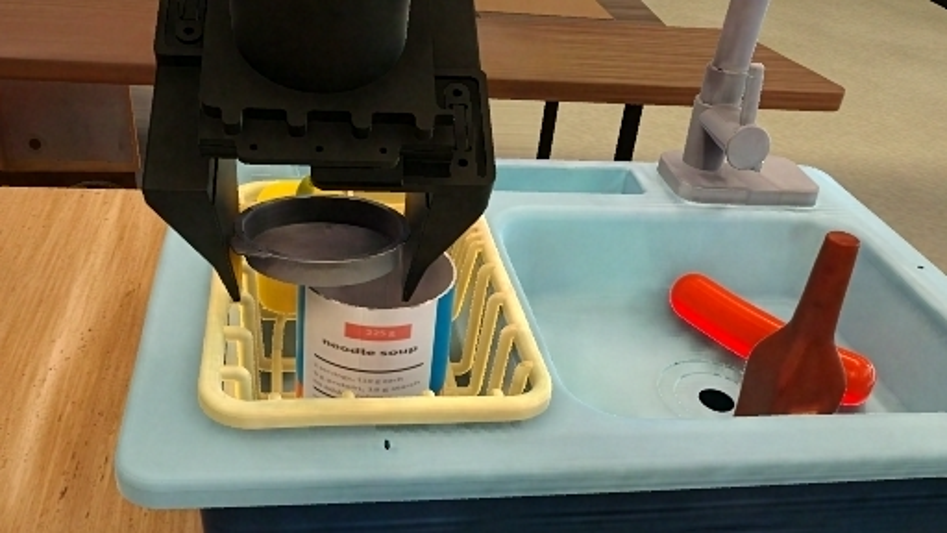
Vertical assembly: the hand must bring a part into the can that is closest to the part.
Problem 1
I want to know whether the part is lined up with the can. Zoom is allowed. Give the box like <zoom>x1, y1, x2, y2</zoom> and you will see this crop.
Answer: <zoom>90, 20, 580, 510</zoom>
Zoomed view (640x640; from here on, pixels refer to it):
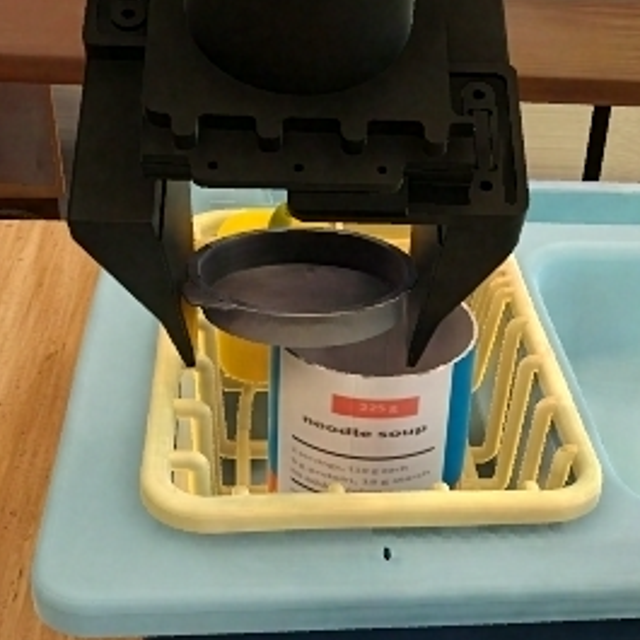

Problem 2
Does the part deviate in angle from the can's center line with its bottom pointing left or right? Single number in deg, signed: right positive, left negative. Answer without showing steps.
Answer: +1

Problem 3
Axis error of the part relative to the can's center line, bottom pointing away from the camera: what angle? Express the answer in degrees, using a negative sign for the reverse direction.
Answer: -6

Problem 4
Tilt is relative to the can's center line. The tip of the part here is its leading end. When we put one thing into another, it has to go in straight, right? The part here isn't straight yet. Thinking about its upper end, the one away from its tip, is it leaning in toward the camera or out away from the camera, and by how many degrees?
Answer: Out away from the camera, 6 degrees.

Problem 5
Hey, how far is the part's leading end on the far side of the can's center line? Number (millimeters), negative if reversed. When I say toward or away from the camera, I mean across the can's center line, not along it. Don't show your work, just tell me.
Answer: -1.8
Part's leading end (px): [303, 303]
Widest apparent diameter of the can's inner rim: 201 px
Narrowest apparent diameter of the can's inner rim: 102 px
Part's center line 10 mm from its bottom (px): [303, 272]
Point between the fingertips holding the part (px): [299, 350]
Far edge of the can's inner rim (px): [375, 274]
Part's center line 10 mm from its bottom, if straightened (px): [304, 273]
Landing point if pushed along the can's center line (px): [302, 321]
